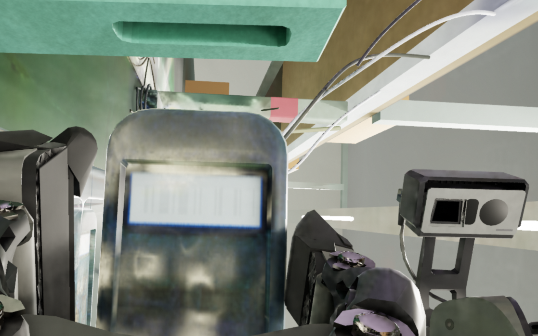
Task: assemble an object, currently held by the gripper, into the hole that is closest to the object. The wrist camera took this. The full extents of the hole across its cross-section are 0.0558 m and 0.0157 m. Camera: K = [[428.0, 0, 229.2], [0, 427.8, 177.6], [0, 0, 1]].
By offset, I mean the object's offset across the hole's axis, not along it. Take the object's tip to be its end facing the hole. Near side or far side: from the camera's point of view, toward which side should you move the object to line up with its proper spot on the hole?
Far side
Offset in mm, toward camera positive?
4 mm
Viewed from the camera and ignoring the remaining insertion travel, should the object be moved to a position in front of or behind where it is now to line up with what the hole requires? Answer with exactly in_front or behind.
behind
